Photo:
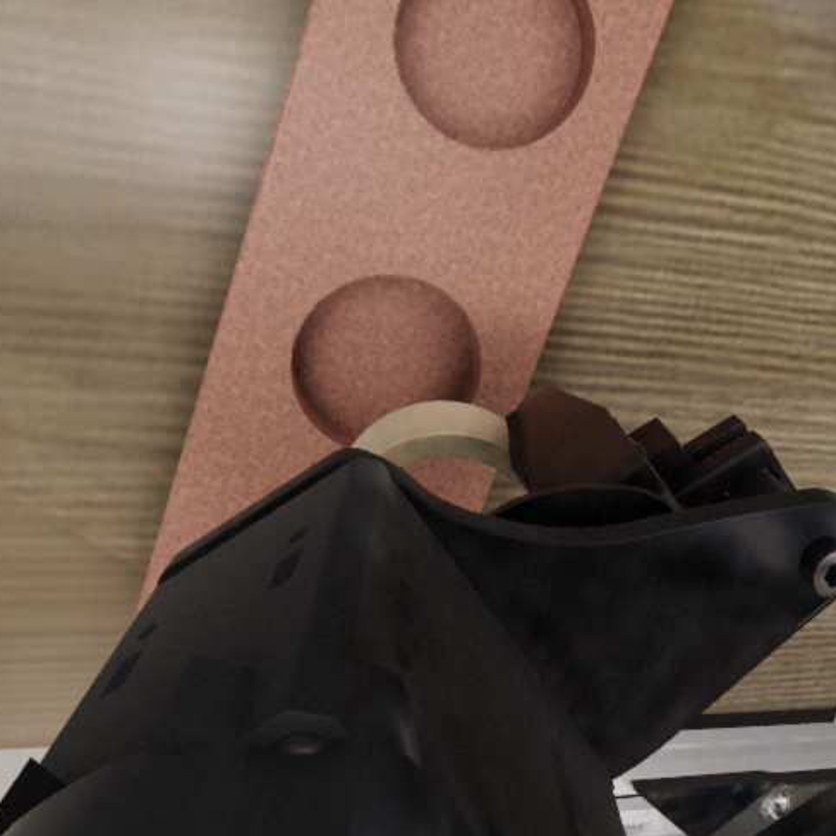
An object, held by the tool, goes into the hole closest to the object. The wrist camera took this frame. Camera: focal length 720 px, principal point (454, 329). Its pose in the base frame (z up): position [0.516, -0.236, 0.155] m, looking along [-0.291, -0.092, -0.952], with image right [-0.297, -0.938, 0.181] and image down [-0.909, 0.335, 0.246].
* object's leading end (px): (440, 493)
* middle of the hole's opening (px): (388, 367)
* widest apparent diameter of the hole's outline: 191 px
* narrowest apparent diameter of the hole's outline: 179 px
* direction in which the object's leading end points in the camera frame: [-0.07, -0.29, 0.95]
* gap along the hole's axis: 33.4 mm
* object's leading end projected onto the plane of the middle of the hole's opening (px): (417, 429)
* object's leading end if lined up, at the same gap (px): (404, 419)
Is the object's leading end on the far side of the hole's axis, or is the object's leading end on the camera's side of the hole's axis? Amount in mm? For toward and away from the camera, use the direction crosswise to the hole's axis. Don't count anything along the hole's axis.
far side, 17.4 mm
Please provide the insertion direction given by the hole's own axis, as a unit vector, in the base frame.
[0.00, 0.00, -1.00]
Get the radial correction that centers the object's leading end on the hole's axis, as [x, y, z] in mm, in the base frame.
[17.5, 1.6, 0.0]
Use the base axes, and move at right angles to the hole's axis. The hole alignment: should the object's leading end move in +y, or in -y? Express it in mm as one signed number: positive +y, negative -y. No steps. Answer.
1.6
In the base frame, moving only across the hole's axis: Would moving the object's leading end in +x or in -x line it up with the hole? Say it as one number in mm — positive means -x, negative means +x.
-17.5
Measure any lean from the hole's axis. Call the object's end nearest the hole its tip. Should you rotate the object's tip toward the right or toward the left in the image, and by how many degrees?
Toward the left, 6.7°
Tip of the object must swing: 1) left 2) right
1
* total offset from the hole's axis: 17.5 mm
